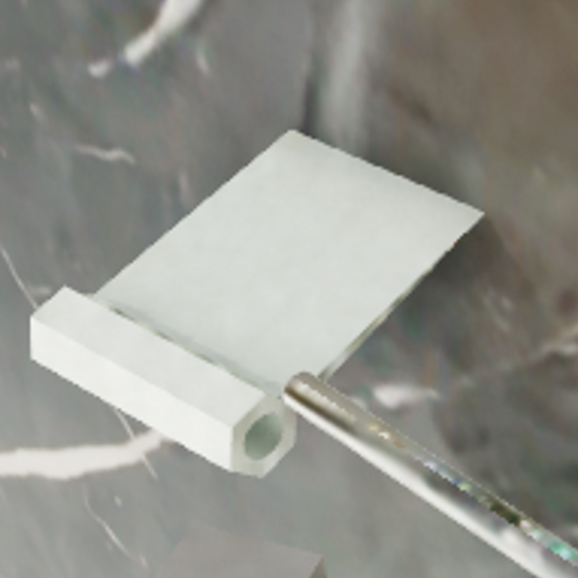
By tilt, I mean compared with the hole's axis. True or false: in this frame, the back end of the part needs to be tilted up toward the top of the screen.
True
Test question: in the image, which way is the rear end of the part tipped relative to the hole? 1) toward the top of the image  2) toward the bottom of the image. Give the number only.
2
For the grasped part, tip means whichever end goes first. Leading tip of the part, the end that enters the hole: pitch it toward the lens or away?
Away
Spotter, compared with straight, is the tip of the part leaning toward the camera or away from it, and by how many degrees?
Toward the camera, 4°
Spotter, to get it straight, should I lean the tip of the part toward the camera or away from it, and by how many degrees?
Away from the camera, 4°
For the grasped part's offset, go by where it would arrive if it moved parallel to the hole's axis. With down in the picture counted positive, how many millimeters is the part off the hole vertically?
-7.9 mm
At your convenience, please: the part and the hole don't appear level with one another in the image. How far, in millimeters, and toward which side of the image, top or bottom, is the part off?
Toward the top, 7.9 mm
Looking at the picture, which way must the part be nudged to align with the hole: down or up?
Down
